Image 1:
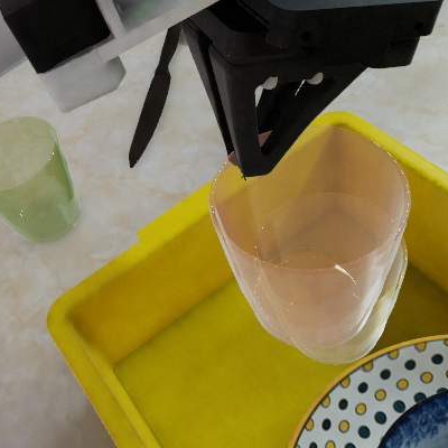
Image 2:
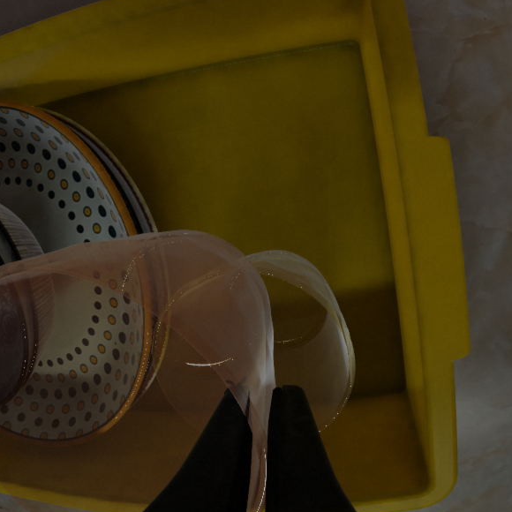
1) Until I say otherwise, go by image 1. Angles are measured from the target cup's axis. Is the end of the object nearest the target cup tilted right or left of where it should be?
left
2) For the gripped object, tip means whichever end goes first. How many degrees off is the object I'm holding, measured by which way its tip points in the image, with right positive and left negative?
-2°
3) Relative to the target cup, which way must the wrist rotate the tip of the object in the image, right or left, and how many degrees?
Right, 2 degrees
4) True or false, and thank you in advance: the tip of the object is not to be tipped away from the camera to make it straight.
False
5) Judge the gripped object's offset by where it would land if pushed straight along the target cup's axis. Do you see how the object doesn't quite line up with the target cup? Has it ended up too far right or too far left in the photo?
It's ended up too far left.
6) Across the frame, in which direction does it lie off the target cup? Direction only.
left
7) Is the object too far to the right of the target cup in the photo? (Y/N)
N
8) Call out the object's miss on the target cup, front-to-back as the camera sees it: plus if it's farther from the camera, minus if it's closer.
-31.5 mm
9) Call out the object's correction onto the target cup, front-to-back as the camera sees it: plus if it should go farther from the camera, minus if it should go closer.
+31.5 mm
